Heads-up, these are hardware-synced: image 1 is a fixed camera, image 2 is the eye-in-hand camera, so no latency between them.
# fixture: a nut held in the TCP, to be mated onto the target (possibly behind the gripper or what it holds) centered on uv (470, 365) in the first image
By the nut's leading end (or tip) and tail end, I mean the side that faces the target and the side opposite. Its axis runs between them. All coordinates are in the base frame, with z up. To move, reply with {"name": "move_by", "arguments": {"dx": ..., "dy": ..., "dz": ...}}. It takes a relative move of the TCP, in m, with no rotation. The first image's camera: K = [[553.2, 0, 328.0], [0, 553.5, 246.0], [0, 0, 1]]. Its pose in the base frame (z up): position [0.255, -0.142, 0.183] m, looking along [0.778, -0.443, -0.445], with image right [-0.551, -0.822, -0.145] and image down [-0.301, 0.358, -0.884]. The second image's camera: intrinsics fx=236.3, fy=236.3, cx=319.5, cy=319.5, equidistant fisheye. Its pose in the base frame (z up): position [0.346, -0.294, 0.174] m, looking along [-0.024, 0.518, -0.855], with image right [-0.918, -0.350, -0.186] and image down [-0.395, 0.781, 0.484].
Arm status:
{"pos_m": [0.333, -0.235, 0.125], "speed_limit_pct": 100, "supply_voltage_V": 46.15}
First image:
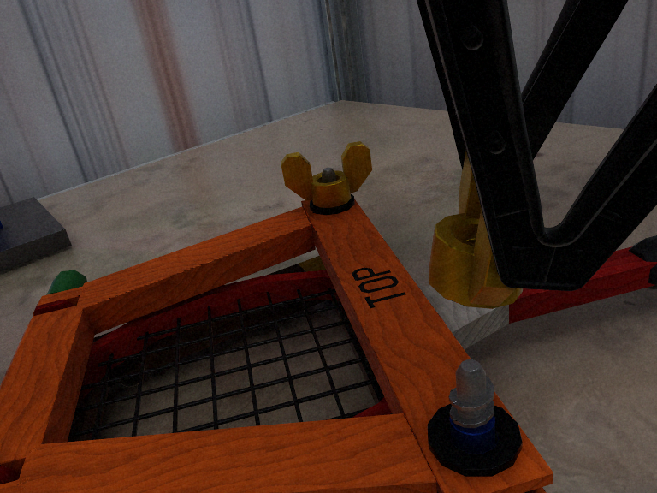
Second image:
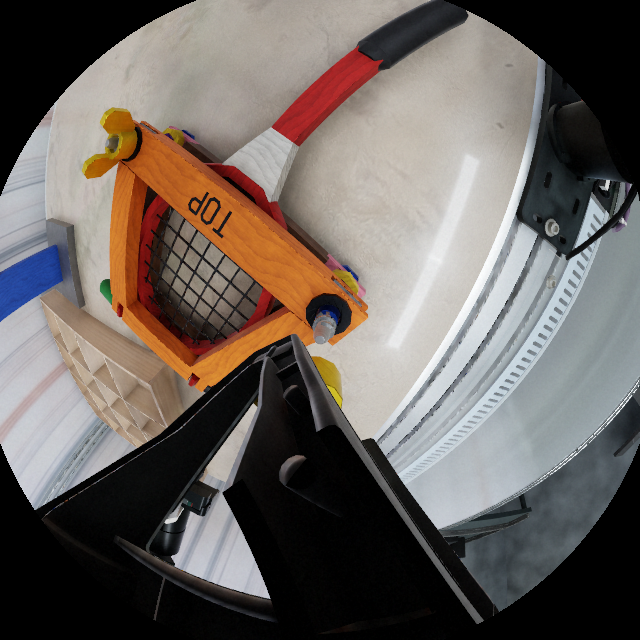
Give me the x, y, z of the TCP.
[0.333, -0.235, 0.125]
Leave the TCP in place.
{"name": "move_by", "arguments": {"dx": 0.000, "dy": 0.000, "dz": 0.000}}
